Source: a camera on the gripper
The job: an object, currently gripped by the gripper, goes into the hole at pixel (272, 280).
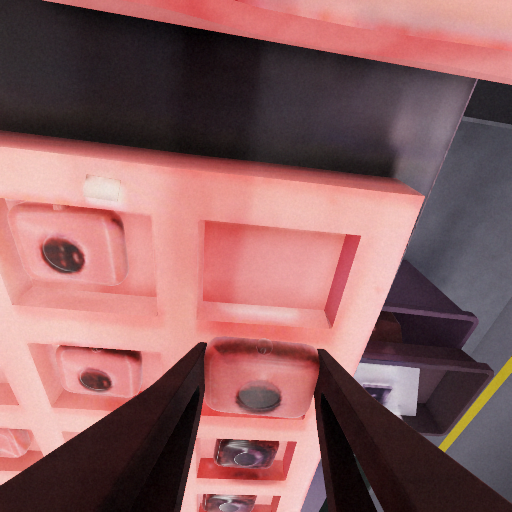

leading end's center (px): x=260, y=369
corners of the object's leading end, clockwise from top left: x=206, y=332, x=322, y=342, x=305, y=402, x=206, y=393
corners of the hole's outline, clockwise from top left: x=197, y=218, x=361, y=234, x=331, y=329, x=196, y=320
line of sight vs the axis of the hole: 34°
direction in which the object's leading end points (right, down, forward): [0.04, -0.49, 0.87]
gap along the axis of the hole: 23 mm
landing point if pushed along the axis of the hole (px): x=258, y=328
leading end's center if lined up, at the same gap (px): x=277, y=317

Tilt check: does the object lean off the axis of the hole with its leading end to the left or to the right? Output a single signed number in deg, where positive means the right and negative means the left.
3

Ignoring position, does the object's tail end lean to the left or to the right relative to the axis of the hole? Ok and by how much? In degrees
3° left

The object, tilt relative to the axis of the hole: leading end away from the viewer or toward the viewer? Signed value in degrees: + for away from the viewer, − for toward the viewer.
0

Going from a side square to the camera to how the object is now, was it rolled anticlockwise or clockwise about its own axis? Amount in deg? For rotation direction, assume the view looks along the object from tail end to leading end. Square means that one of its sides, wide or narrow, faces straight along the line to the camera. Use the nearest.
4° clockwise

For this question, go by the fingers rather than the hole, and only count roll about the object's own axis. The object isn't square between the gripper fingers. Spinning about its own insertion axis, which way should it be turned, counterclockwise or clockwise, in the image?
counterclockwise

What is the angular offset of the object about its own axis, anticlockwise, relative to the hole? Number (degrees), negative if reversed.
1

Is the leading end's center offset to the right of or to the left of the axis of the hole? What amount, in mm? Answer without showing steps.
8 mm left

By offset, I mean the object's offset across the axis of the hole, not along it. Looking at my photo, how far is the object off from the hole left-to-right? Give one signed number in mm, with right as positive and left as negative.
-8 mm

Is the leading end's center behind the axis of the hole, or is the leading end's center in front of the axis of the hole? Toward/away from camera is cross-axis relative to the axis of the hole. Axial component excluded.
behind

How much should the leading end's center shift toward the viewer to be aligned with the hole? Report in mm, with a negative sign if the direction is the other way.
26
